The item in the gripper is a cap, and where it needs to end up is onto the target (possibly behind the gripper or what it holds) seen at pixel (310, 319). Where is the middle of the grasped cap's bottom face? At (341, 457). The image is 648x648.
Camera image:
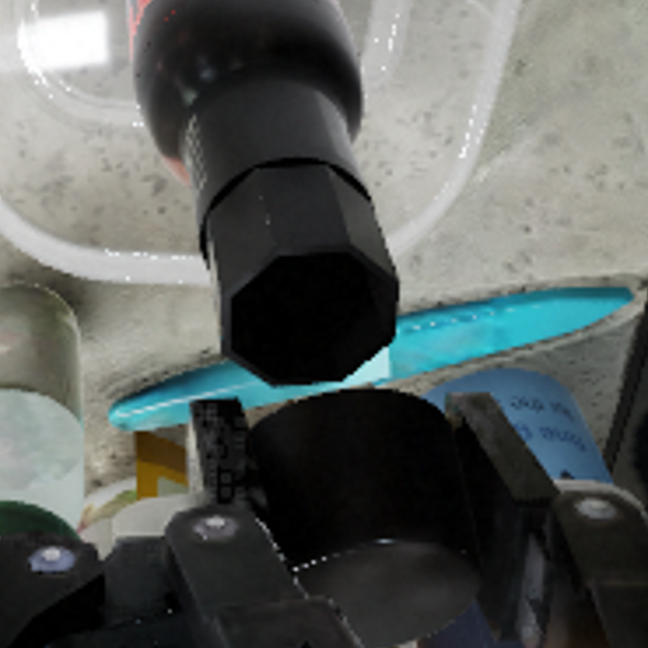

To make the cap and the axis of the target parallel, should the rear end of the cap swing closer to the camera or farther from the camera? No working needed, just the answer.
Closer
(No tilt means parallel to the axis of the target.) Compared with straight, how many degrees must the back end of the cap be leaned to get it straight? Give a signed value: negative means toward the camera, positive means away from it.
-7°
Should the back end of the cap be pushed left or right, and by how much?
Right, 3°
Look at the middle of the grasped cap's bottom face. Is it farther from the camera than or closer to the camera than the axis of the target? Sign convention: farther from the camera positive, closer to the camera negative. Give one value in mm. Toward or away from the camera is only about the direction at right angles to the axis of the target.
15.5
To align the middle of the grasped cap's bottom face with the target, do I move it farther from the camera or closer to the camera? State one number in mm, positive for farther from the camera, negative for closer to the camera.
-15.5
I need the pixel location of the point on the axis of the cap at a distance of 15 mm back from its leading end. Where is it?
(355, 542)
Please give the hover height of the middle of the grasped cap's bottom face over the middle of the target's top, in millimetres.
14.7
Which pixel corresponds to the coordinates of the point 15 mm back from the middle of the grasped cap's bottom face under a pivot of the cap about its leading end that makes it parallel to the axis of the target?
(358, 533)
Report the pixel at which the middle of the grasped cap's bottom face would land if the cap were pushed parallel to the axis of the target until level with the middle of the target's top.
(326, 391)
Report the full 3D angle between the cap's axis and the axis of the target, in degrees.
8
